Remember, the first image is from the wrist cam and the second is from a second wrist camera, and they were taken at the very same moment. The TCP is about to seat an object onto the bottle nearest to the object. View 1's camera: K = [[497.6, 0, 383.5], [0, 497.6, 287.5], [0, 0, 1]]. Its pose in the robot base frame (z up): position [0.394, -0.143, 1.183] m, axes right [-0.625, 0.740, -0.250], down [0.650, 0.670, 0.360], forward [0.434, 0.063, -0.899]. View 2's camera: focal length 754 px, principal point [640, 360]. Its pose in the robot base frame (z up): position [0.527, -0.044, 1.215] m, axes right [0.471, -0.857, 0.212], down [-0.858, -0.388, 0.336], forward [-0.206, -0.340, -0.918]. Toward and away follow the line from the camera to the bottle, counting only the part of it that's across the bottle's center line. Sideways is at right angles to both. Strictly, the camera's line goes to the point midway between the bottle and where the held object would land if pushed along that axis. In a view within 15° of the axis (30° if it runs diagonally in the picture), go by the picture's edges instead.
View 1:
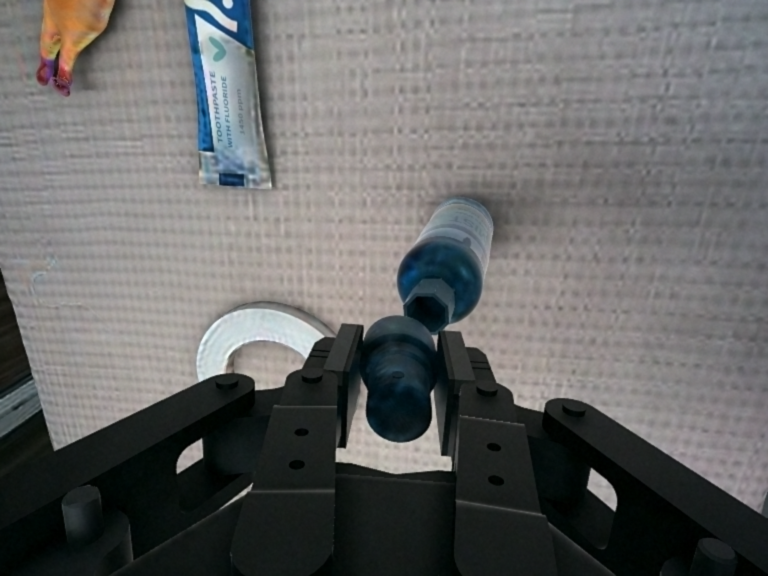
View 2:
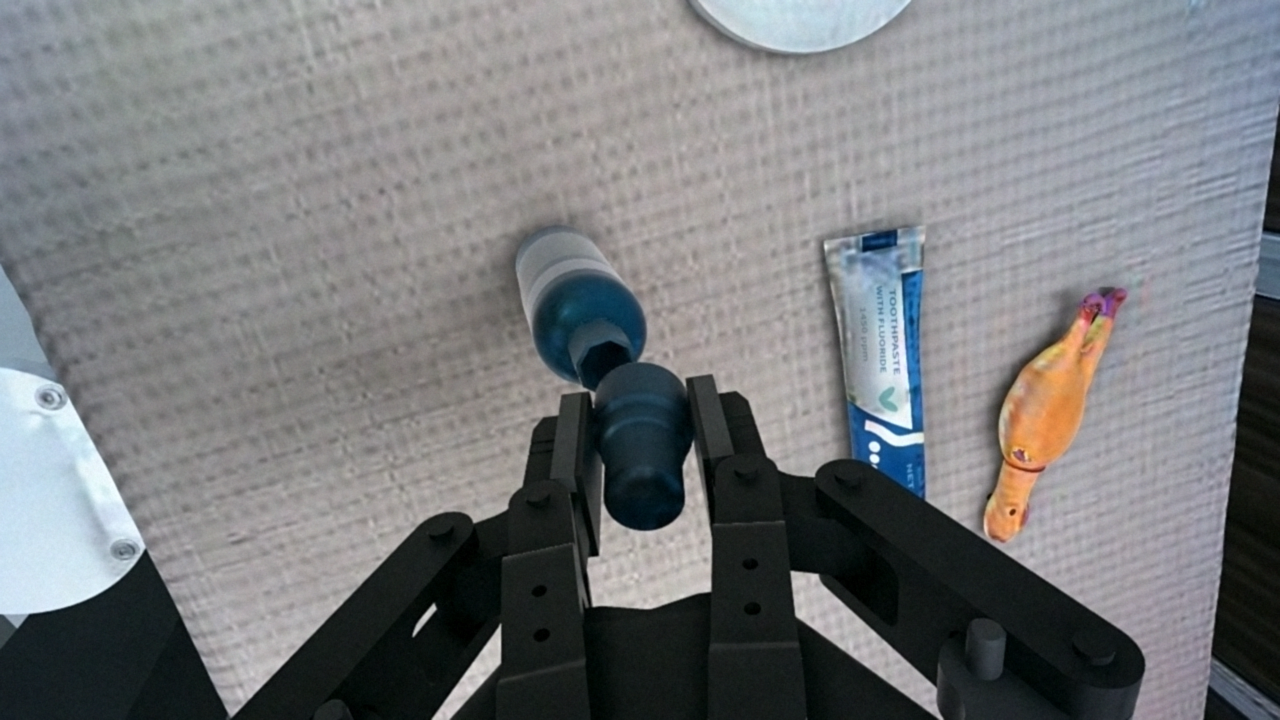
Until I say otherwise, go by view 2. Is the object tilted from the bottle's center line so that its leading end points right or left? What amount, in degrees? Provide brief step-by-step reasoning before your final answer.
Leading end at [641, 401]
30 mm back along its center line: [647, 469]
If it were straight, that would be at [670, 453]
The difference has a component of 28.2 px left
At about 4.46 px/mm, that's 28.2 / 4.46 = 6.3 mm
Its tail end leans asin(6.3 / 30) = 12° that way, so its leading end points right
=> 12° right

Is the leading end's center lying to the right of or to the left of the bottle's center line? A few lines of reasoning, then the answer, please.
Leading end at [641, 401], bottle at [607, 366]
Gap along the axis ≈ 29.1 mm
Pushed straight on, it lands at [620, 363]
Its miss has a component of 13.0 px right
Scale that way ≈ 3.39 px/mm
Offset = 13.0 / 3.39 = 3.8 mm
=> right

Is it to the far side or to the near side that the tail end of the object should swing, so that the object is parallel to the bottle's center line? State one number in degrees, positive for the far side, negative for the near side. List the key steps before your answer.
Leading end at [641, 401]
30 mm back along its center line: [647, 469]
If it were straight, that would be at [670, 453]
The difference has a component of 5.0 px to the far side
At about 3.86 px/mm, that's 5.0 / 3.86 = 1.3 mm
Its tail end leans asin(1.3 / 30) = 2° that way, so its leading end points to the near side
=> -2
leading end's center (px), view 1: [399, 348]
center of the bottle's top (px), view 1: [425, 314]
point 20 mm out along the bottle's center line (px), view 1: [416, 338]
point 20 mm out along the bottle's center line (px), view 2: [620, 391]
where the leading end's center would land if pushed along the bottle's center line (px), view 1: [415, 313]

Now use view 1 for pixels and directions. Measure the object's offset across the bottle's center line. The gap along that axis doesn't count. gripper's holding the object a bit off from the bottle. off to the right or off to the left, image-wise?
to the left

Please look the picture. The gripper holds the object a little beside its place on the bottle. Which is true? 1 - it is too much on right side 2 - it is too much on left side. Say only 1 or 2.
2
